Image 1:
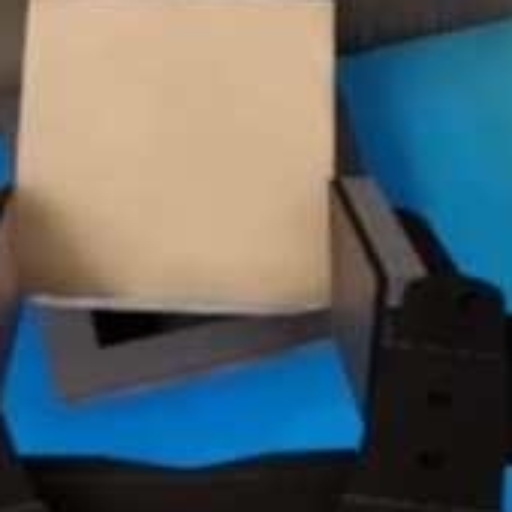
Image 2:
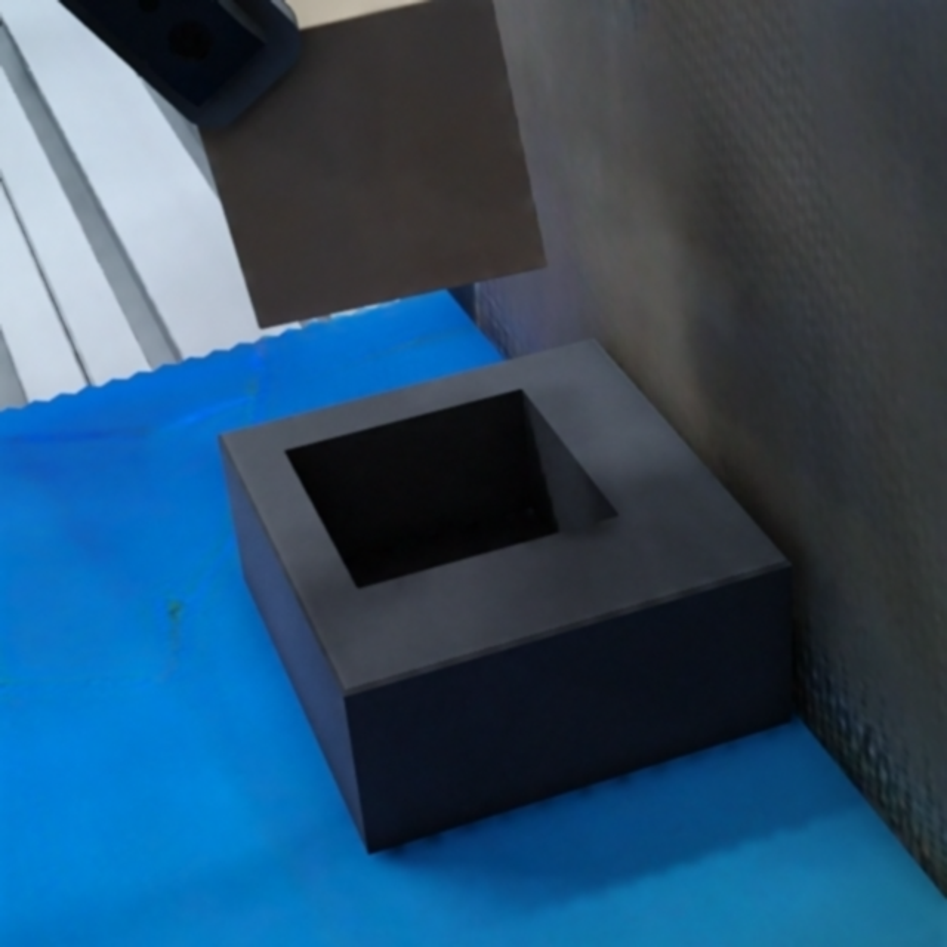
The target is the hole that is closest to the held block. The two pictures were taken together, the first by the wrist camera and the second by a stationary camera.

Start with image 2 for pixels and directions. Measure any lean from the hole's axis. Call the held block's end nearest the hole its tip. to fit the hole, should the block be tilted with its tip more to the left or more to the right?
left
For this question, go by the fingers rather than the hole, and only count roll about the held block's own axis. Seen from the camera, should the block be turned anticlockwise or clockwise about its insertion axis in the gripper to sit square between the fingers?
Anticlockwise
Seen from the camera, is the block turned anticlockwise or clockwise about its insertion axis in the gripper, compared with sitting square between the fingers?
Clockwise
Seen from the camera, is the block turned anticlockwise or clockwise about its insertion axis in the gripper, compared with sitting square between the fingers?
Clockwise
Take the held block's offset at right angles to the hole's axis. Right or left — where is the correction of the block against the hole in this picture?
Right
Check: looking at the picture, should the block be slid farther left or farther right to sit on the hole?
Farther right
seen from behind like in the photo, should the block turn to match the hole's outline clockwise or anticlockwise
anticlockwise
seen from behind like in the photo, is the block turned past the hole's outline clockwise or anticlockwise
clockwise
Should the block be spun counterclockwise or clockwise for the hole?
Counterclockwise
